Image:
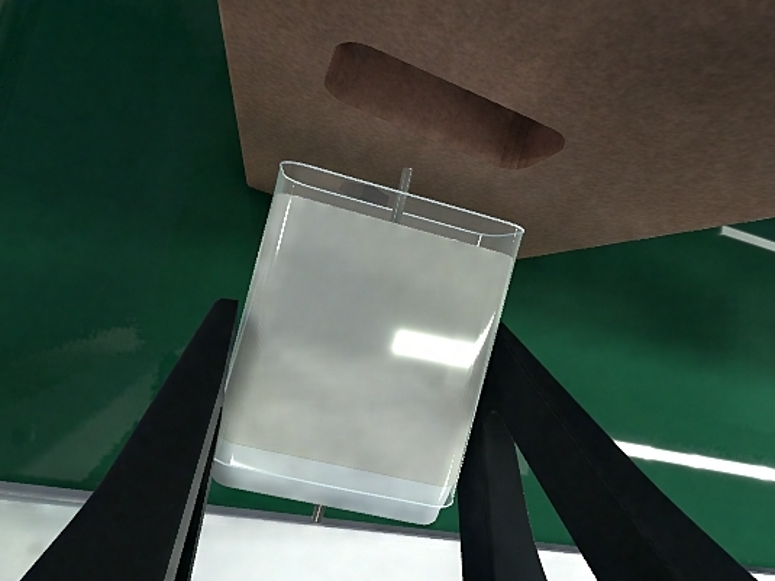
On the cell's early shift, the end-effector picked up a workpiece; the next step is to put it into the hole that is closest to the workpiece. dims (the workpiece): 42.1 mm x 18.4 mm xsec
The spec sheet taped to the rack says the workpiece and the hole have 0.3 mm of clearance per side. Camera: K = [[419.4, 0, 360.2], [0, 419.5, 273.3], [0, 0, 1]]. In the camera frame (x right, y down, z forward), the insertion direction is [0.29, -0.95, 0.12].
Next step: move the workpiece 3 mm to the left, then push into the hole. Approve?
No. That move goes the wrong way. Tilt the workpiece's rear end 7° toward the viewer, pivoting on its leading end. Twist it 6° clockwise, as seen from its rear end. Shift the workpiece 3 mm to the right. Then push it straight in.
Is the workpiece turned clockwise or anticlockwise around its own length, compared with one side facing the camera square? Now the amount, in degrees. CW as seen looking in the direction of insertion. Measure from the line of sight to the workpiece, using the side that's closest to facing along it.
8° clockwise
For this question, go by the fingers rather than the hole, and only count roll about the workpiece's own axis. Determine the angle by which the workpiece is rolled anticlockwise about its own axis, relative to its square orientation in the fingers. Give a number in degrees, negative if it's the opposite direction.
8
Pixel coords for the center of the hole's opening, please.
(441, 115)
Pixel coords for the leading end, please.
(408, 168)
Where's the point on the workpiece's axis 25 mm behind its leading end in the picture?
(372, 306)
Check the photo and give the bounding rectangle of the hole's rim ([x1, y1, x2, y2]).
[324, 42, 563, 169]
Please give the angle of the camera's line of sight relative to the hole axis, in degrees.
60
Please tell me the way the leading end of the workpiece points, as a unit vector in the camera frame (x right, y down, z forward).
[0.25, -0.97, 0.00]
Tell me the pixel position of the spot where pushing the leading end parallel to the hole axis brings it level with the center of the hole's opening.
(425, 112)
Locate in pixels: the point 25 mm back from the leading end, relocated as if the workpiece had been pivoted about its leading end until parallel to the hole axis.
(367, 305)
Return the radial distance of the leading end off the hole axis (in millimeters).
3
